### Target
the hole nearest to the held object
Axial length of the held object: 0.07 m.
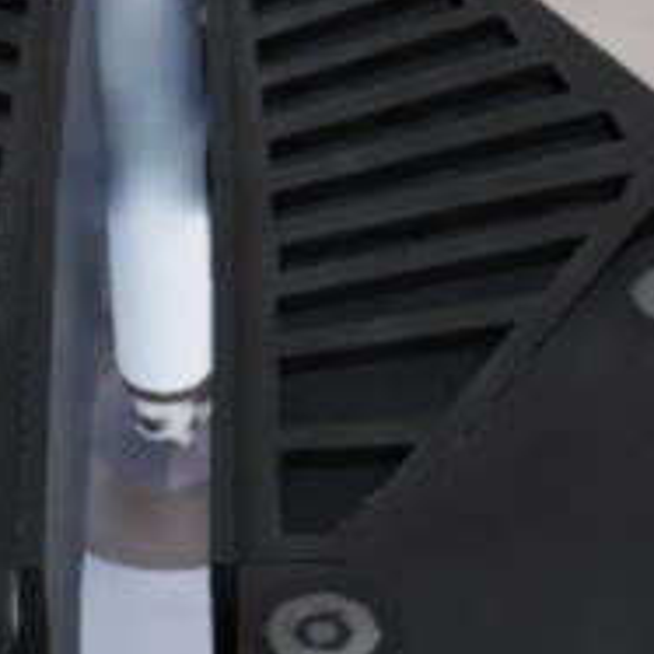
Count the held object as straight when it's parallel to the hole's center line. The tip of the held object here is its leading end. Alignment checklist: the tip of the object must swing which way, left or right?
left
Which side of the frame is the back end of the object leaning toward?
Left
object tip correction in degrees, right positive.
-7
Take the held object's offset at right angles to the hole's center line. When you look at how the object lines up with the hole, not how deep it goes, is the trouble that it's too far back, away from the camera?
No
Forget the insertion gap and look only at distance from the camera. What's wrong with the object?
Too close to the camera.
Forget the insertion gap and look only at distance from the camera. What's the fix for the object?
Move it away from the camera.
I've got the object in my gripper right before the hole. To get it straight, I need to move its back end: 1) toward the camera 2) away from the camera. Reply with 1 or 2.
1
